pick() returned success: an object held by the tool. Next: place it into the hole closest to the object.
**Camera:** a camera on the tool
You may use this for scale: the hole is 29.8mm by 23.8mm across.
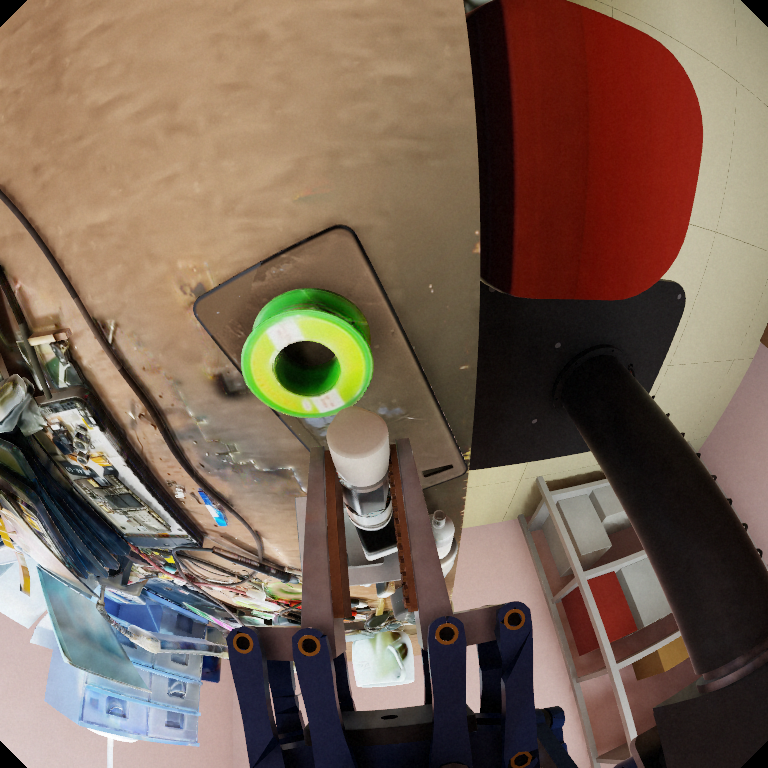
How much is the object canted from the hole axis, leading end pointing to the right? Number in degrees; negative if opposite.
1
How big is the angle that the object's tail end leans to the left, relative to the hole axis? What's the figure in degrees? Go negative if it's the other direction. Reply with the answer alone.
1
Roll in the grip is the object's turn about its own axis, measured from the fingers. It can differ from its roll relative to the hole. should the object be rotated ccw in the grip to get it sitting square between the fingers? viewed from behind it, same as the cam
no
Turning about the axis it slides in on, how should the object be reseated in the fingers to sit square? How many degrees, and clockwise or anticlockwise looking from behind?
14 degrees clockwise
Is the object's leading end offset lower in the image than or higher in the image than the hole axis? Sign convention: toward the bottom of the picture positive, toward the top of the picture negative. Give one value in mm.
-2.4
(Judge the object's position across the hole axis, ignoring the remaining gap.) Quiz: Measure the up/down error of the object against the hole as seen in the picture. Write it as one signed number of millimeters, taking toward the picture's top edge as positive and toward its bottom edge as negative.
+2.4 mm
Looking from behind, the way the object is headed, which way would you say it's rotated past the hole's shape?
Counterclockwise.
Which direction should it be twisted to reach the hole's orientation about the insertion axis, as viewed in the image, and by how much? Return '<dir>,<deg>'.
clockwise,13
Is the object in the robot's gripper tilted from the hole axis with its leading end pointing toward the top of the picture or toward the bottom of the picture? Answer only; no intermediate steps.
Down
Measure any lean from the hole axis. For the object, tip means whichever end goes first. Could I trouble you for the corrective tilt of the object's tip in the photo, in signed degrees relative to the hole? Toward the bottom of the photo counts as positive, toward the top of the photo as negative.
-17°
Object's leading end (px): [377, 531]
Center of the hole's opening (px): [358, 537]
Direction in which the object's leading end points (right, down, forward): [0.04, 0.69, 0.72]
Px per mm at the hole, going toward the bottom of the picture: 2.0
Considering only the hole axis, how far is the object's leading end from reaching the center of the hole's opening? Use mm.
Can't tell exactly when looking along the axis: roughly 2 to 20 mm. A side view would help.
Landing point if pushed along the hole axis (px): [378, 532]
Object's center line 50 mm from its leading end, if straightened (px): [370, 523]
